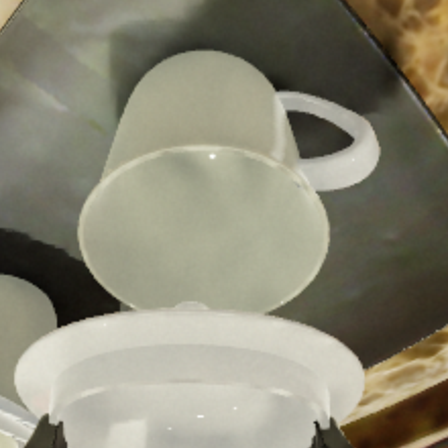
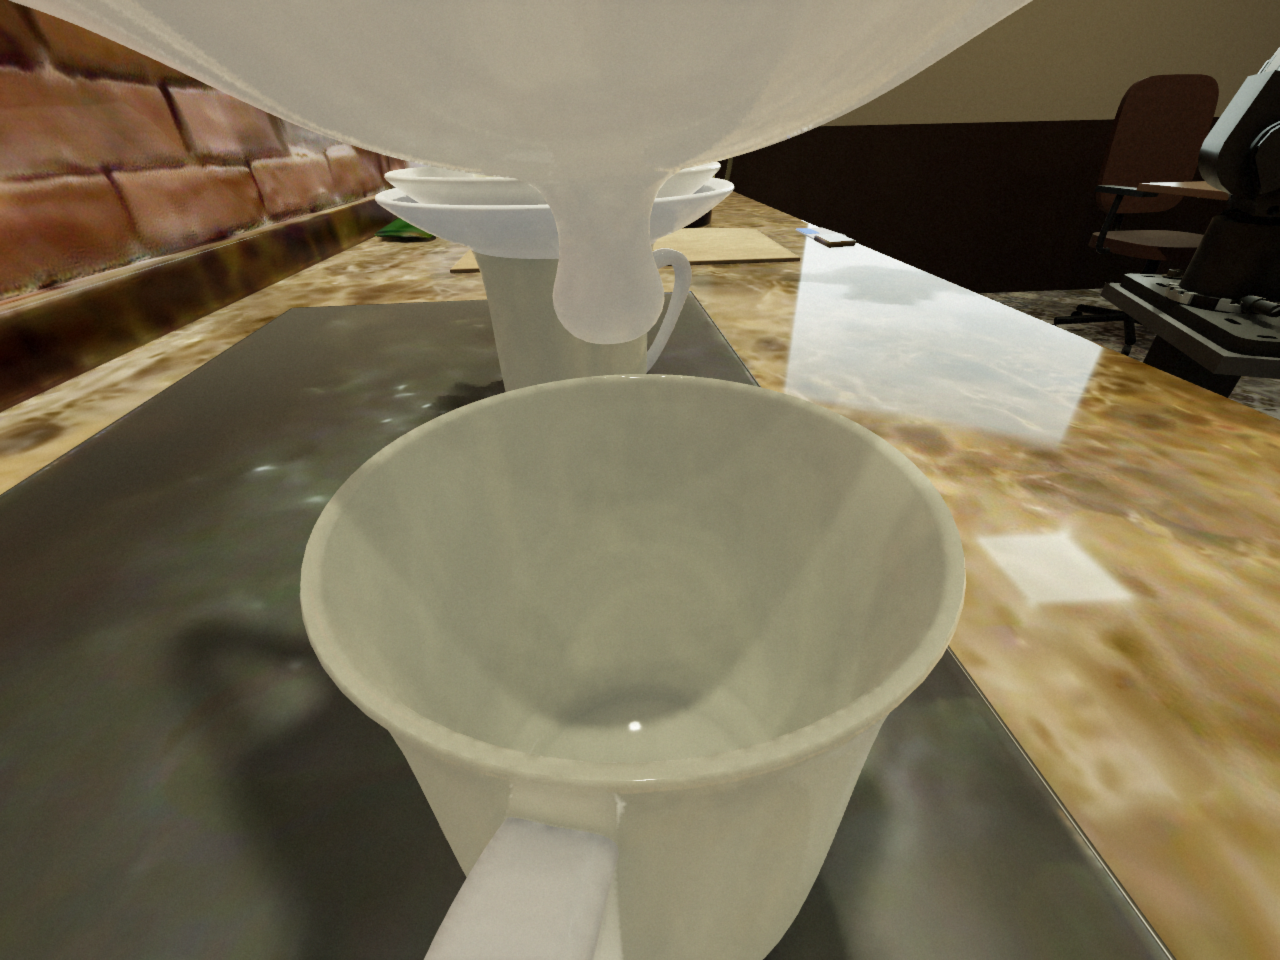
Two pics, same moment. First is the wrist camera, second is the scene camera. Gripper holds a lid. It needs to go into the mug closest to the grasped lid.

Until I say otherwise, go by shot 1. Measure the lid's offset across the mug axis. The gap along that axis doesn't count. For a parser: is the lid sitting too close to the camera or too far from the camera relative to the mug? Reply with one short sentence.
It is too far from the camera.
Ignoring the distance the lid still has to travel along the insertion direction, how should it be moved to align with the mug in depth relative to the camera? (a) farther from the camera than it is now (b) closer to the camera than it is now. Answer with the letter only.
b
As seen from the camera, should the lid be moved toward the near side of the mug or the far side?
near
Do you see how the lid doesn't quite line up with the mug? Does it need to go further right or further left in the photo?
It needs to go further right.
